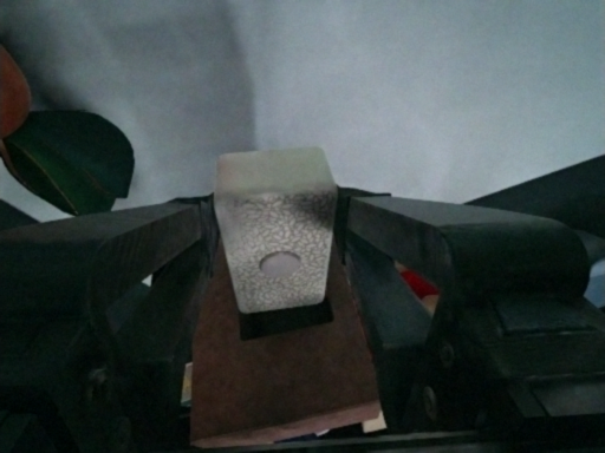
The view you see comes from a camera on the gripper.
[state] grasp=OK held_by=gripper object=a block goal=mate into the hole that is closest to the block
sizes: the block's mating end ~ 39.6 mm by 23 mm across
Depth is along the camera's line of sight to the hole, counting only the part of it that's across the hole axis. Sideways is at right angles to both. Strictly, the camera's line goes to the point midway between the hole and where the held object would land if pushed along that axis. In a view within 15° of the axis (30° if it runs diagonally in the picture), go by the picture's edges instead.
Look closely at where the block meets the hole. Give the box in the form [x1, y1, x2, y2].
[170, 153, 470, 453]
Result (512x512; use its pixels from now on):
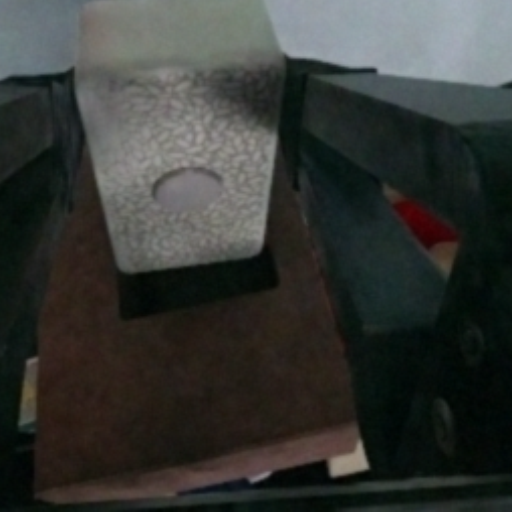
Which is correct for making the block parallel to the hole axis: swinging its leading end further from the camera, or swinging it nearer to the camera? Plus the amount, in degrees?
2° further
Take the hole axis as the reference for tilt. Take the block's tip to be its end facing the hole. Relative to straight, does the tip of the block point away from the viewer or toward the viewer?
toward
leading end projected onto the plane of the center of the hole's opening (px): [190, 239]
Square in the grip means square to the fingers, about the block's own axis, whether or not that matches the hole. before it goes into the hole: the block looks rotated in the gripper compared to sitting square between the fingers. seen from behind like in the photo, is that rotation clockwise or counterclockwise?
counterclockwise
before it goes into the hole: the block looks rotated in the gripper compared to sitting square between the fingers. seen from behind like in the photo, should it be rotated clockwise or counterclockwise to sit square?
clockwise
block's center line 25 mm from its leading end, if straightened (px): [169, 185]
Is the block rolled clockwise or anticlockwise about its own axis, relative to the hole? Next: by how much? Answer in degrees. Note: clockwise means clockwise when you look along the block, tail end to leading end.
1° clockwise
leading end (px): [187, 230]
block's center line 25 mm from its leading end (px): [182, 177]
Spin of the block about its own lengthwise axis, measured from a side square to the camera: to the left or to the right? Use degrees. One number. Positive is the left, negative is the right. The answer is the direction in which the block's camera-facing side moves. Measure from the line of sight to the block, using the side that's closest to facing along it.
-1
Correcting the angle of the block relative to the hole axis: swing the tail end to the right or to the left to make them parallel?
left
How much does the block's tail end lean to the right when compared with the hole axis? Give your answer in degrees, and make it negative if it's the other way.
8
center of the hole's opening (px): [193, 256]
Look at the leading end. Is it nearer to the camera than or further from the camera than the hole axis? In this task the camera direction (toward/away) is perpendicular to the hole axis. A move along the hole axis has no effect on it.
further
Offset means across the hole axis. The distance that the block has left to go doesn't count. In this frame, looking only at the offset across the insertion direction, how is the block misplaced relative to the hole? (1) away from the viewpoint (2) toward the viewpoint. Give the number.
1
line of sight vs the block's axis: 32°
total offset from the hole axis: 6 mm
